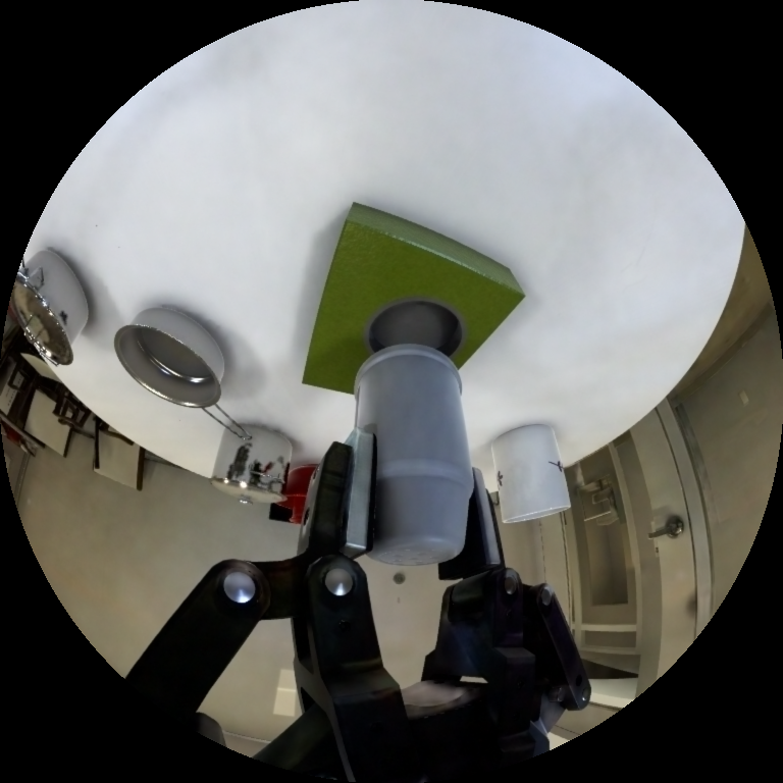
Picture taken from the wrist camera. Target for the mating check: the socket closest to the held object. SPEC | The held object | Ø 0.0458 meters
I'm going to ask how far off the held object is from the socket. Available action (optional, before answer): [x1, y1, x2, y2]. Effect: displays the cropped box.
[140, 240, 600, 700]
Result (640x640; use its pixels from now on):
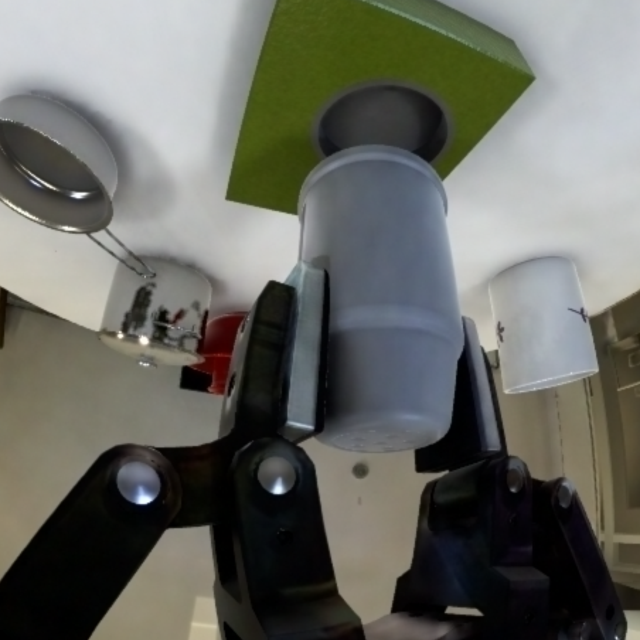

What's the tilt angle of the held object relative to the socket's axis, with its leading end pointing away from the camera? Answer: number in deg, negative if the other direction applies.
14

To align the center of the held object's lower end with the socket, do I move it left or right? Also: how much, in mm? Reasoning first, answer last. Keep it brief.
Leading end at (372, 205), socket at (383, 137)
Gap along the axis ≈ 30.3 mm
Pushed straight in, it lands at (369, 137)
Its miss has a component of 14.1 px left
Scale that way ≈ 2.76 px/mm
Offset = 14.1 / 2.76 = 5.1 mm
Answer: Right, 5.1 mm

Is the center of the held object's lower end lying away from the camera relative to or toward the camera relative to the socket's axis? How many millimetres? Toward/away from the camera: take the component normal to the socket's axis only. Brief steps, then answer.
Leading end at (372, 205), socket at (383, 137)
Gap along the axis ≈ 30.3 mm
Pushed straight in, it lands at (369, 137)
Its miss has a component of 1.1 px toward the camera
Scale that way ≈ 1.95 px/mm
Offset = 1.1 / 1.95 = 0.6 mm
Answer: Toward, 0.6 mm

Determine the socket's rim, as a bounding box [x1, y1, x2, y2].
[318, 85, 447, 178]

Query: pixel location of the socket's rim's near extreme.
(380, 85)

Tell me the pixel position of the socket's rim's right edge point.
(447, 134)

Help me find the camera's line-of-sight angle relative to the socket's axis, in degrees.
45°

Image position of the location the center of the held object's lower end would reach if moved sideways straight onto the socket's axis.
(388, 205)
